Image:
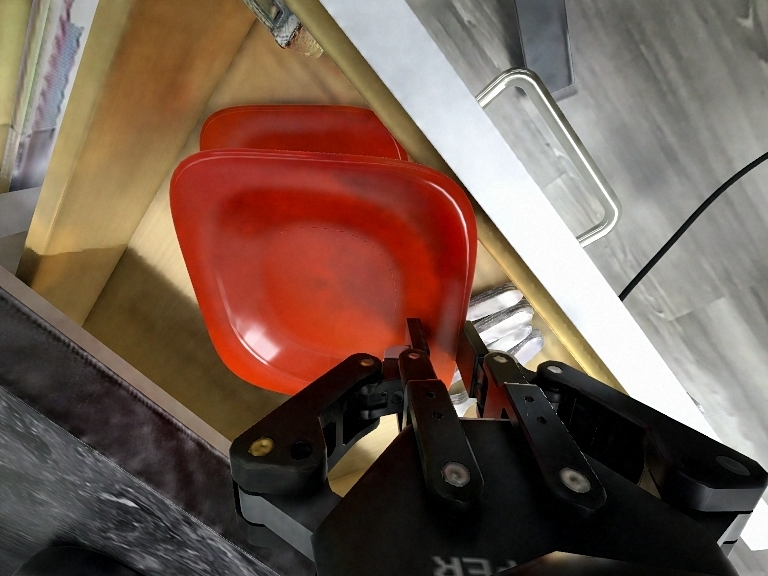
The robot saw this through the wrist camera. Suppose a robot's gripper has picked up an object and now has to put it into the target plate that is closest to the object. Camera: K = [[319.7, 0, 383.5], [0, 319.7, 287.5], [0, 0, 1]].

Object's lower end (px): (327, 293)
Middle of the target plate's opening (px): (303, 225)
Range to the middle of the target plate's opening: 25.4 cm
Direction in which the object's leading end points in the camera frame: [0.20, -0.50, 0.84]
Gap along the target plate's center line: 71.0 mm
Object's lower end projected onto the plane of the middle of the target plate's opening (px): (362, 247)
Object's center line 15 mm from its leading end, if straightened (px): (317, 307)
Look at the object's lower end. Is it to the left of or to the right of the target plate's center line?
Right
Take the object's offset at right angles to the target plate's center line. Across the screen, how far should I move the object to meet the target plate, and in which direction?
45.8 mm to the left
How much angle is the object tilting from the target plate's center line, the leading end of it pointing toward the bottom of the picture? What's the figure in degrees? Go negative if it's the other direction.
-1.4
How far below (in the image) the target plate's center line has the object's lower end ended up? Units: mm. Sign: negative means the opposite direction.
13.6
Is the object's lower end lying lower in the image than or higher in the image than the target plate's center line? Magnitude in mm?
Lower, 13.6 mm
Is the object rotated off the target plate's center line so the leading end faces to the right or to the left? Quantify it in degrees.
Left, 0.7 degrees
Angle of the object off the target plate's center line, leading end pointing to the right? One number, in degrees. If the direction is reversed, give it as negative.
-0.7
